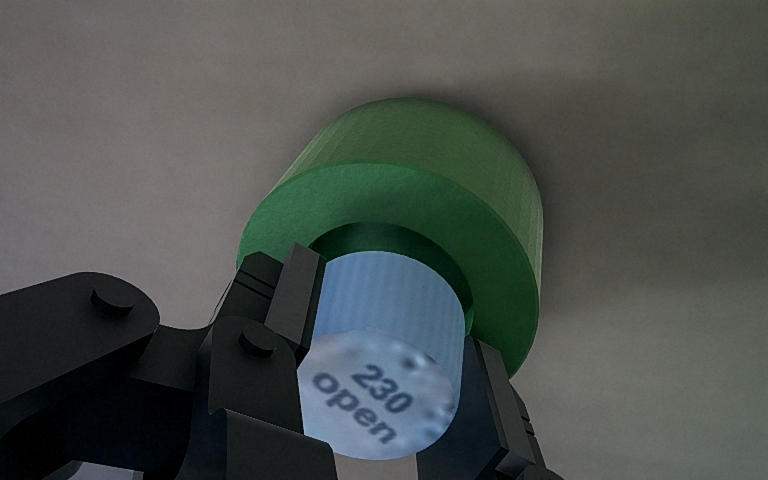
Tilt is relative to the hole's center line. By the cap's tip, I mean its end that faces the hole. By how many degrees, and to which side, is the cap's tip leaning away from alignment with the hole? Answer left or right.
7 degrees, left

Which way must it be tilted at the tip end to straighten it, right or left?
right

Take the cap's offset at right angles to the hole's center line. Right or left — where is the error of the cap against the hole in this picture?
Right
